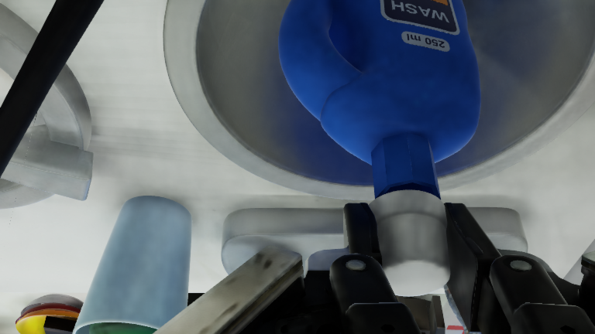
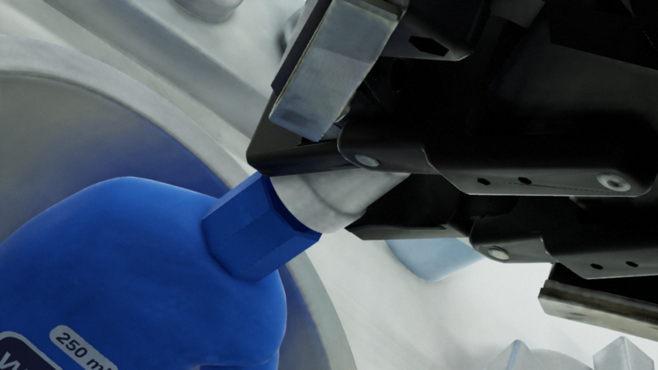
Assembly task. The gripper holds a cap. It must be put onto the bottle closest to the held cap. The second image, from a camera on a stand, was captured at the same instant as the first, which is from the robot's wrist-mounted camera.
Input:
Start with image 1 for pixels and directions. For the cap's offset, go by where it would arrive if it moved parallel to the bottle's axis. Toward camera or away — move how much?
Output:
3.9 mm toward the camera.

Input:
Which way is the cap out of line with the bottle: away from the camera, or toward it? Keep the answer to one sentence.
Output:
It is out of line away from the camera.

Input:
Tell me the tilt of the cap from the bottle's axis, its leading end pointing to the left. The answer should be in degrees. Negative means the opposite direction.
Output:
0

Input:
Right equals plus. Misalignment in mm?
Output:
-1.8 mm

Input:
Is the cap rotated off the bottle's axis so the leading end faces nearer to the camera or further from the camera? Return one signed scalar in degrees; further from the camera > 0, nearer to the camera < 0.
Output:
2

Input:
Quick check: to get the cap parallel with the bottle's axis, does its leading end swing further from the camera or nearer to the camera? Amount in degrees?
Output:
nearer, 2°
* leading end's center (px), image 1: [404, 214]
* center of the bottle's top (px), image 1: [407, 199]
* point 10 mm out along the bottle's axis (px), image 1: [411, 226]
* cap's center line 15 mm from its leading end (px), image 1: [409, 255]
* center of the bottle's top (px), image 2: [294, 200]
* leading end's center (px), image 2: [306, 182]
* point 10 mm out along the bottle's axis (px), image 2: [327, 177]
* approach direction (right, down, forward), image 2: [-0.71, 0.50, 0.50]
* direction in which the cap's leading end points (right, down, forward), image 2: [-0.72, 0.47, 0.52]
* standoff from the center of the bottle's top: 2.7 mm
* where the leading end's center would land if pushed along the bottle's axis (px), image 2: [297, 188]
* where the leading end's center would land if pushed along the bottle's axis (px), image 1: [403, 207]
